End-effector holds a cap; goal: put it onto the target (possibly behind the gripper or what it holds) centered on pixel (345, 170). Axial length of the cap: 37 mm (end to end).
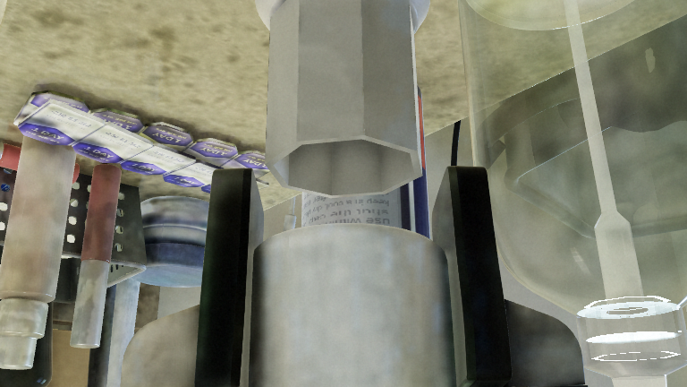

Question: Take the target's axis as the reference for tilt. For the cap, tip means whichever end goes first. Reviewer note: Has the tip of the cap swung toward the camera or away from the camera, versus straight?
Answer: The tip has swung 4° away from the camera.

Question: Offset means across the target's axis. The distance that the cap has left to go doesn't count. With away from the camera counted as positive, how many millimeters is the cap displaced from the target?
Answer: 2.2 mm

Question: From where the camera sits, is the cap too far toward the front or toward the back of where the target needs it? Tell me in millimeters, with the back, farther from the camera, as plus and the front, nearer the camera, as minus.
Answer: +2.2 mm
